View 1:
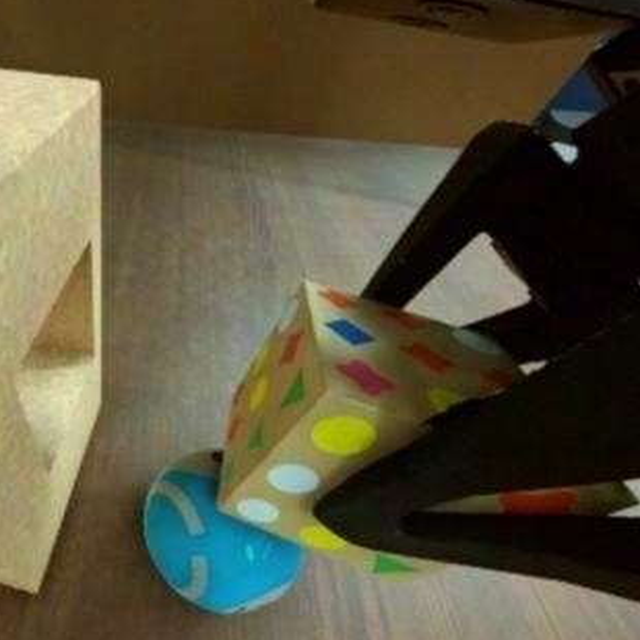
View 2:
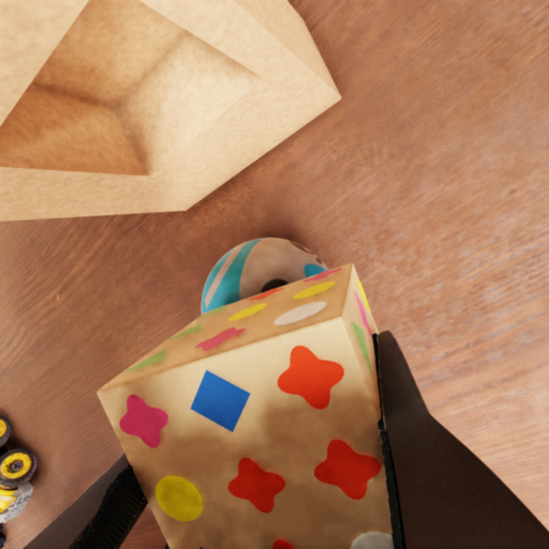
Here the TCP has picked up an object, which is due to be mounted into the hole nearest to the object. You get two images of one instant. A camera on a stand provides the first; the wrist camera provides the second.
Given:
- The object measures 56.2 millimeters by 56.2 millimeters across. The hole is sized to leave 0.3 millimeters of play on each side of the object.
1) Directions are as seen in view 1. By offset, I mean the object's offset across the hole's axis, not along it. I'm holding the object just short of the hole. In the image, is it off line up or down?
up
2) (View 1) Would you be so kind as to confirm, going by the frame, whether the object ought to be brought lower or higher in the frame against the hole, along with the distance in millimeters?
Lower, 3.8 mm
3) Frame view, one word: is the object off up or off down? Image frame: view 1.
up
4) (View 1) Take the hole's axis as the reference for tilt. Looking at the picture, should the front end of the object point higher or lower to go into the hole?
lower
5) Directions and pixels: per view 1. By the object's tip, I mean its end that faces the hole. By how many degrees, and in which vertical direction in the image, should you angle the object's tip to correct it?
8° down
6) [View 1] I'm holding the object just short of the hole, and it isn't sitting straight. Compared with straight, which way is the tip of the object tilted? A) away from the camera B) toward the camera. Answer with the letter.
A
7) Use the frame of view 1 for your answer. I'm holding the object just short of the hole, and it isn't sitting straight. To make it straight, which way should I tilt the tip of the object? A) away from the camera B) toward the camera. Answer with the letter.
B
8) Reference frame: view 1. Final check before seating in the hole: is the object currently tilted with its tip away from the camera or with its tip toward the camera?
It is tilted with its tip 2° away from the camera.
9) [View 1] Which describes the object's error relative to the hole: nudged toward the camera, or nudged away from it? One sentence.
It's nudged away from the camera.
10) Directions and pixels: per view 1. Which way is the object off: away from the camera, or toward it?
away
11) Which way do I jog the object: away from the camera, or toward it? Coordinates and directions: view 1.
toward
